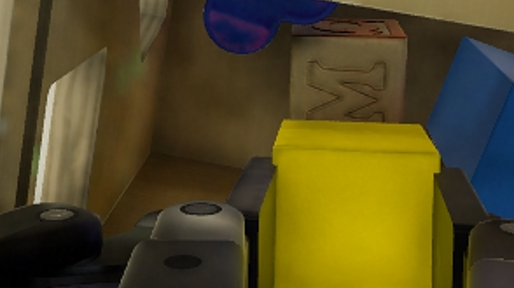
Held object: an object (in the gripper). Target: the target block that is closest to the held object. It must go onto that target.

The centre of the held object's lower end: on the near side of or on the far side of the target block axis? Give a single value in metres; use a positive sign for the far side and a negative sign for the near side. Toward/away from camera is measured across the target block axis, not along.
0.0126

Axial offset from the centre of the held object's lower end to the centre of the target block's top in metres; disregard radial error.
Unclear from nearly end-on: probably 0.0260 to 0.0470 m. A side view would settle it.
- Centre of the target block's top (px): (347, 93)
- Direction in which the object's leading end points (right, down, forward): [0.10, -0.04, 0.99]
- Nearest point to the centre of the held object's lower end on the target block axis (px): (353, 133)
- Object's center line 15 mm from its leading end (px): (351, 209)

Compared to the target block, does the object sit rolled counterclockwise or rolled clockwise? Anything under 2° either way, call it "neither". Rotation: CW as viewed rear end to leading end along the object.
neither
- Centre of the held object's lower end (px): (349, 189)

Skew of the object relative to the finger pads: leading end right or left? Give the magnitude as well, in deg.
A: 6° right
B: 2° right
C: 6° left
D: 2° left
D
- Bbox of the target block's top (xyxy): [288, 34, 408, 152]
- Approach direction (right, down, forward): [0.08, -0.15, 0.99]

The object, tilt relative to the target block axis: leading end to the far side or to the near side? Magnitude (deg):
6° to the far side

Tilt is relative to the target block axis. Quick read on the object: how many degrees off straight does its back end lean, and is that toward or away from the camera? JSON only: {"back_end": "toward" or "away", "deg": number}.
{"back_end": "toward", "deg": 6}
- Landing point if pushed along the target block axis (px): (344, 141)
